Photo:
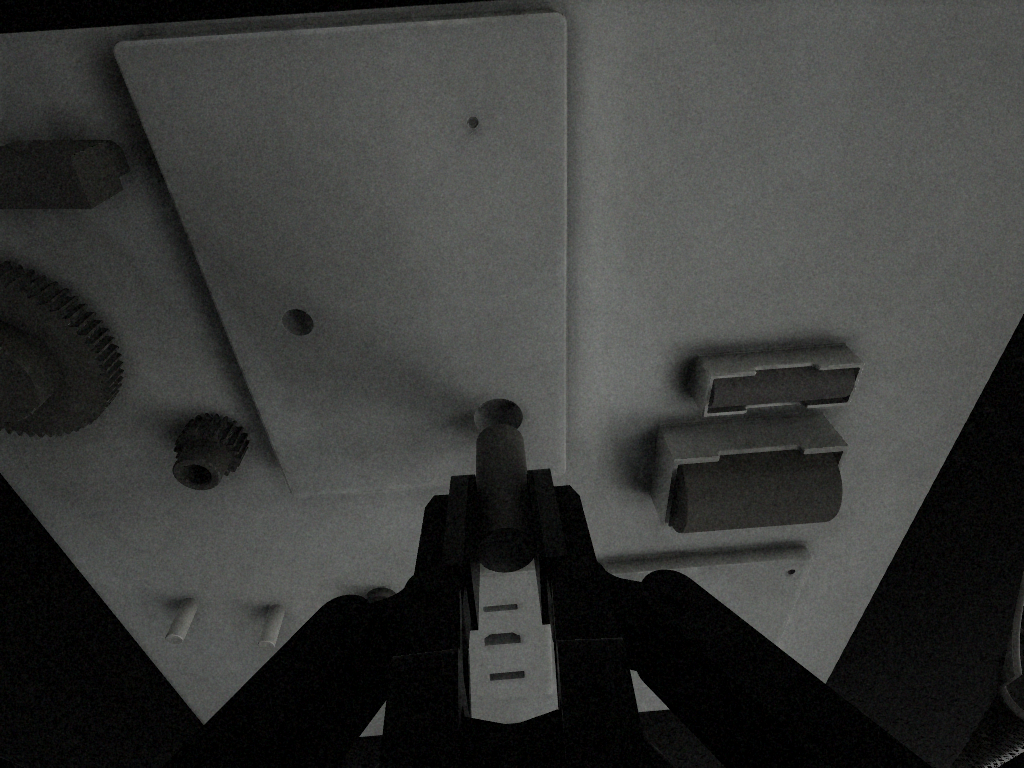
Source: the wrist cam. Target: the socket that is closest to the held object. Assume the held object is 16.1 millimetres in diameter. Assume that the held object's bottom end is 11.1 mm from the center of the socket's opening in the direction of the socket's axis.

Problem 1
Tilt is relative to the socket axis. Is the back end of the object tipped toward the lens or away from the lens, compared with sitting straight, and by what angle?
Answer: Toward the lens, 6°
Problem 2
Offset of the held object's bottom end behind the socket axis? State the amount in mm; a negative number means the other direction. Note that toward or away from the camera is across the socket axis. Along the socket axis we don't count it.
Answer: 1.8
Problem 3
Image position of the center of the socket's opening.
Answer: (498, 418)
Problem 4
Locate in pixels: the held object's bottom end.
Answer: (500, 443)
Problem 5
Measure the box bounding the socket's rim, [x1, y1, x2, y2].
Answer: [474, 399, 522, 436]
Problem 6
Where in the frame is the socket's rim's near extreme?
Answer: (497, 399)
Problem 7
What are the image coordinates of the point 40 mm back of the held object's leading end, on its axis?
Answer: (504, 527)
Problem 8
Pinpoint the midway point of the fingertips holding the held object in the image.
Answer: (503, 513)
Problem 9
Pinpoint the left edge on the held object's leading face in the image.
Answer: (476, 444)
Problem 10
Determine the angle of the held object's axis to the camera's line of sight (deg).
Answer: 35°
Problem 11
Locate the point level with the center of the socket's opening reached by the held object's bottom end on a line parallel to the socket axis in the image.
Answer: (498, 422)
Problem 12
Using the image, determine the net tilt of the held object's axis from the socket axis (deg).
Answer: 6°
